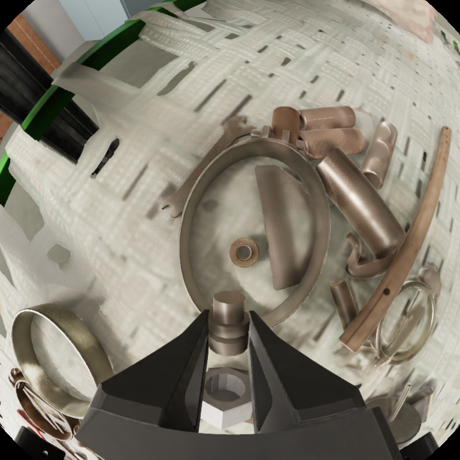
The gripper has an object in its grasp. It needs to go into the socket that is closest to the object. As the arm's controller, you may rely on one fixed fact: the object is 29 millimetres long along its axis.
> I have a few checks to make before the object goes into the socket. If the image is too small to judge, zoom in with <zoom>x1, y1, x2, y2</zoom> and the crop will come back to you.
<zoom>100, 220, 290, 410</zoom>
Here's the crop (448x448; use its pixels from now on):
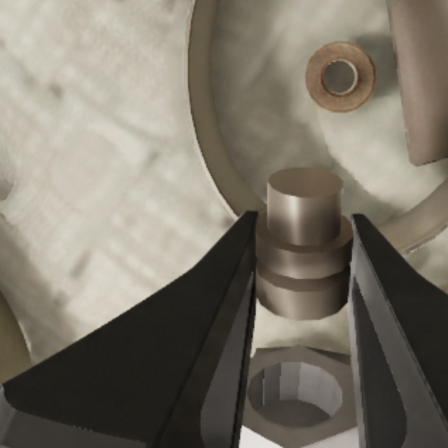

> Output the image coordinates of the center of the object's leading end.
[302, 292]

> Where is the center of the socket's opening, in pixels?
[295, 392]

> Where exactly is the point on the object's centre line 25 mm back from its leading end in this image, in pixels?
[306, 199]

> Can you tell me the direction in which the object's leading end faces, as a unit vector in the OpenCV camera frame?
[-0.04, 0.99, 0.10]

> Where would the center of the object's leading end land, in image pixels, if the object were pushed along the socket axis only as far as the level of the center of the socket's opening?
[295, 381]

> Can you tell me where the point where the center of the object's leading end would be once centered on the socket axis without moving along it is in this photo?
[302, 302]

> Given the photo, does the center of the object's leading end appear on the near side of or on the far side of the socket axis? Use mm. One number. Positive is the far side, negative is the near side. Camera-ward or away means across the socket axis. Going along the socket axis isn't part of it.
4.2

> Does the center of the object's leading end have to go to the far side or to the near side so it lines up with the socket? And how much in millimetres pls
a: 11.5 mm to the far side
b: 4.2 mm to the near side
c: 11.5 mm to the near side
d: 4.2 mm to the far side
b

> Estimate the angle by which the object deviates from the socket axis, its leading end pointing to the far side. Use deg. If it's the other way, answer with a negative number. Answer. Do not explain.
0

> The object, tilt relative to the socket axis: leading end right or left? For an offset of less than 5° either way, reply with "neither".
neither
